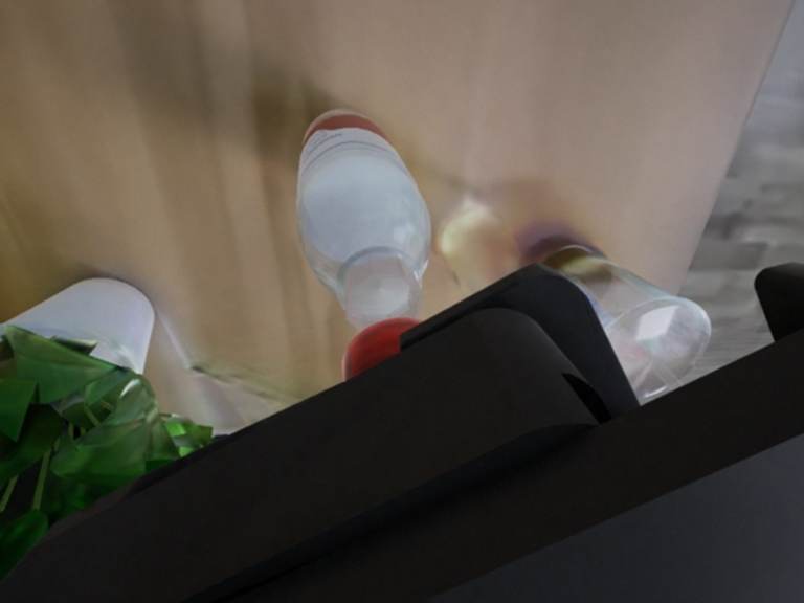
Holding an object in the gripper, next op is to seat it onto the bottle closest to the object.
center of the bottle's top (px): [384, 307]
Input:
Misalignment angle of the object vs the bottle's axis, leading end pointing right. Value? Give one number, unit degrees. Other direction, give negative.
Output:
1
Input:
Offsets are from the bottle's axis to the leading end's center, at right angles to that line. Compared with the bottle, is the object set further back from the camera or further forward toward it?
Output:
Further back
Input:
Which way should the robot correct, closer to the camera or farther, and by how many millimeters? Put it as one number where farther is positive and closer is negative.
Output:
-2.1 mm
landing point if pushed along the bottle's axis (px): [385, 312]
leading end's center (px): [398, 363]
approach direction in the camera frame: [-0.17, -0.52, 0.83]
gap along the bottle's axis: 27.3 mm
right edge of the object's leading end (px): [452, 349]
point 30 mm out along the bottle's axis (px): [399, 363]
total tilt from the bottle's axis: 1 degree
